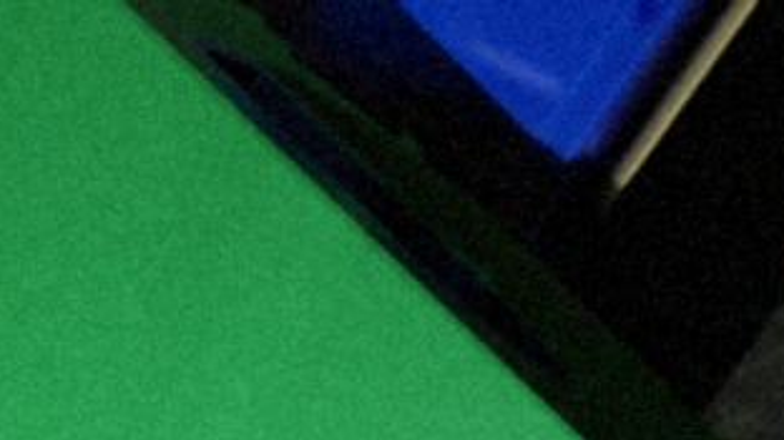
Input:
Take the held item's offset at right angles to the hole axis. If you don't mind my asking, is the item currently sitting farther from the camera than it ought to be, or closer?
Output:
farther
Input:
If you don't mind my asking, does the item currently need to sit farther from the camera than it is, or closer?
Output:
closer
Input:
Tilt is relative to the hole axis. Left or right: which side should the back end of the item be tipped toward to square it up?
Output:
Right
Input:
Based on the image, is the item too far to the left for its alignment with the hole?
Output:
Yes
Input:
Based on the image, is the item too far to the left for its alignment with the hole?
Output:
Yes
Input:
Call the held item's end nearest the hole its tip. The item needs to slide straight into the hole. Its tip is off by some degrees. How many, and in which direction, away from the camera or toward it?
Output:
4.0 degrees, toward the camera.
